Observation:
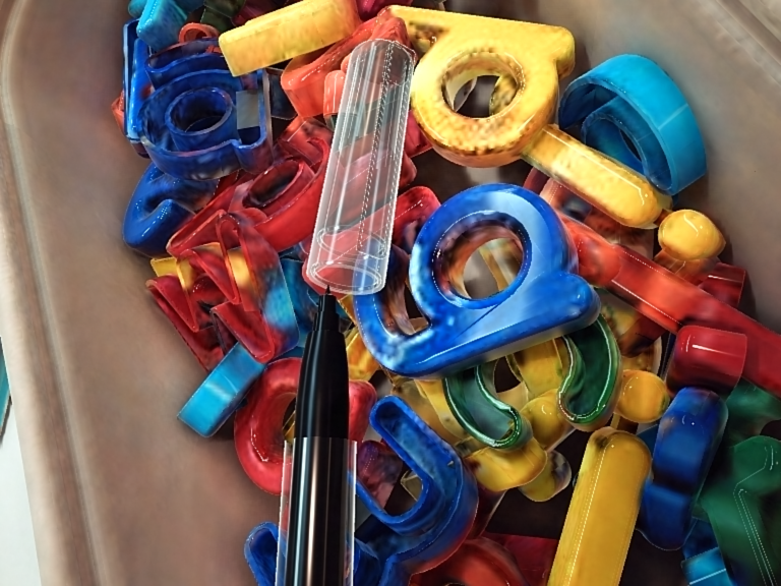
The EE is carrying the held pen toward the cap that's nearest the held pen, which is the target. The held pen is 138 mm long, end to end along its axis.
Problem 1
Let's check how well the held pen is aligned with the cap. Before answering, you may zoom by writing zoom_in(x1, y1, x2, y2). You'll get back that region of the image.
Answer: zoom_in(160, 190, 490, 520)
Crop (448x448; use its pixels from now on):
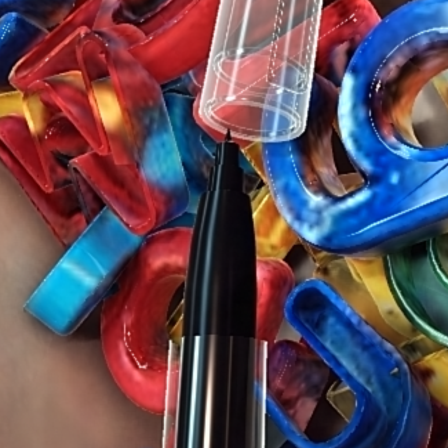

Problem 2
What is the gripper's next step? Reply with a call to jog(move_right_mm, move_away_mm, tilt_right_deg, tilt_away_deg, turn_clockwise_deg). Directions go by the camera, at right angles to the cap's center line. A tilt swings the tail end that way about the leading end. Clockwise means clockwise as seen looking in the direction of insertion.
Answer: jog(2.1, 1.5, -7, 2, 0)

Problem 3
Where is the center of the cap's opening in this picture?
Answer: [251, 122]

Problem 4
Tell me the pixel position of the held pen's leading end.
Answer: [228, 126]

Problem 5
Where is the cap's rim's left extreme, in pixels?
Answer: [209, 115]

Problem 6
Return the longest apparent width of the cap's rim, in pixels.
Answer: 85 px

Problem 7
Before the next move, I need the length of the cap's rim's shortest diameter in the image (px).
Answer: 31 px

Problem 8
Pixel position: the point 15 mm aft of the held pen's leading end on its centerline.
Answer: [221, 286]

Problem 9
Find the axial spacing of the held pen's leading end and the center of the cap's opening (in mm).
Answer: 1 mm

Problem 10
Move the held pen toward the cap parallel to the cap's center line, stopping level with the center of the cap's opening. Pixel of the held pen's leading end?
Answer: [231, 112]

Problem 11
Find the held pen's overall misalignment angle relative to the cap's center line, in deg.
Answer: 7°

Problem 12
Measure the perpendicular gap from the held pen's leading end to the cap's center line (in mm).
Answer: 3 mm
